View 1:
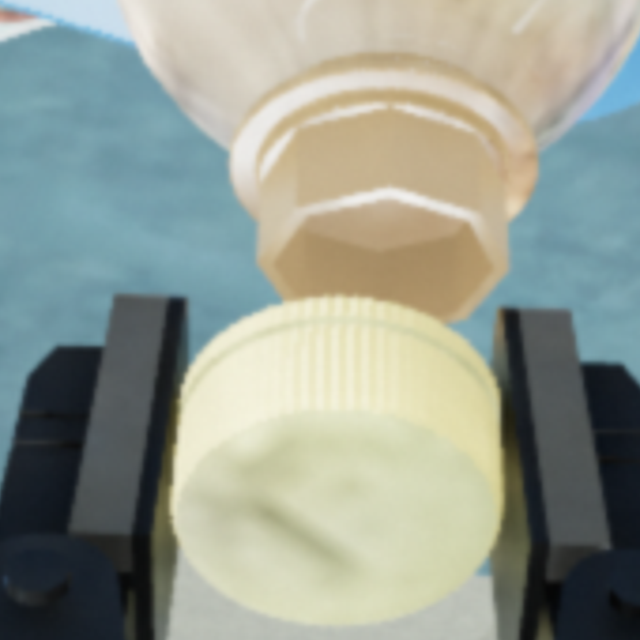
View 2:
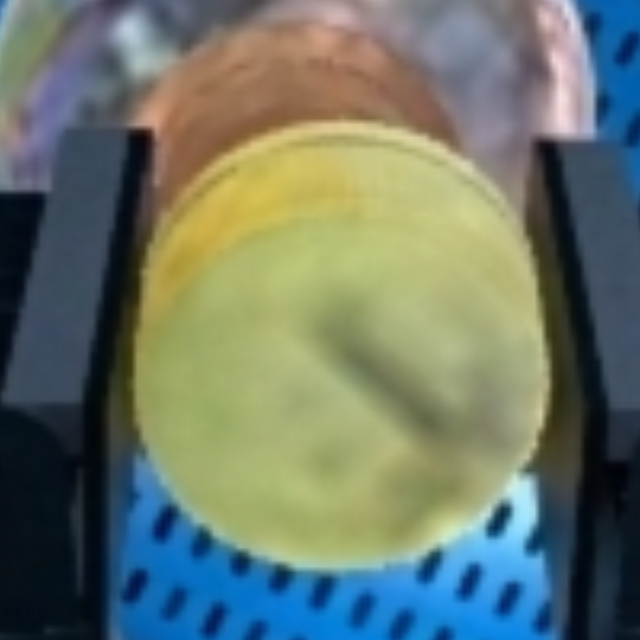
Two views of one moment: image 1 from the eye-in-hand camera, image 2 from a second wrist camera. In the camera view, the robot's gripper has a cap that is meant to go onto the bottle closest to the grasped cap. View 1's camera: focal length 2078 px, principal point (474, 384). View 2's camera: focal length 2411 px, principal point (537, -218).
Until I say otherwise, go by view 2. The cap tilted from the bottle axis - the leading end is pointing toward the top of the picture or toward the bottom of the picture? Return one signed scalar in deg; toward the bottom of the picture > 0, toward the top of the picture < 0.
-14
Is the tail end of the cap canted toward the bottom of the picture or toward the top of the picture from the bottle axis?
Down
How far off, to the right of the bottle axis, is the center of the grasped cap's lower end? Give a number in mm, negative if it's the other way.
4.1
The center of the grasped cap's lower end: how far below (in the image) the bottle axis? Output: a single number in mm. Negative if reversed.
1.7
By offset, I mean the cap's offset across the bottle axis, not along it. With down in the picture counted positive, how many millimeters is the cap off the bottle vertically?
1.7 mm
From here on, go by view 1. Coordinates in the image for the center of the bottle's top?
(383, 266)
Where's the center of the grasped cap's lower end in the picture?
(340, 416)
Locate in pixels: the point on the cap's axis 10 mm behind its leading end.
(339, 493)
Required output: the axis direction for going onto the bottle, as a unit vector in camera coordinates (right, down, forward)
[-0.03, -0.84, 0.55]
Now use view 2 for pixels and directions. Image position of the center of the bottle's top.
(289, 229)
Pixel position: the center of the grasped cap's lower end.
(339, 303)
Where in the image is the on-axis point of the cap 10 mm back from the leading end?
(340, 368)
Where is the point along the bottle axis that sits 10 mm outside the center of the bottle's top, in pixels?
(287, 256)
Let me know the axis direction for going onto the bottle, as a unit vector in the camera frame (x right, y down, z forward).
[-0.08, -0.03, 1.00]
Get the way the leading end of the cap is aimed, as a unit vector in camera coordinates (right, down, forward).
[-0.08, -0.26, 0.96]
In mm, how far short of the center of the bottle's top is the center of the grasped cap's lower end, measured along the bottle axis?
18.8 mm
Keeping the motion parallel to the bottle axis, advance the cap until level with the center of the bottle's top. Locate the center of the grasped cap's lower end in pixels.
(339, 248)
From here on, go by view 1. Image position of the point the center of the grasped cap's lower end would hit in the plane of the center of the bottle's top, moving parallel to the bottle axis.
(341, 255)
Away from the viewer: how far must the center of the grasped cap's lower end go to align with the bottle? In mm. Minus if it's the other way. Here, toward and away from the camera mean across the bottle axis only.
1.7
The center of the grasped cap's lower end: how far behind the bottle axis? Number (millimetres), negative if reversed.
-1.7
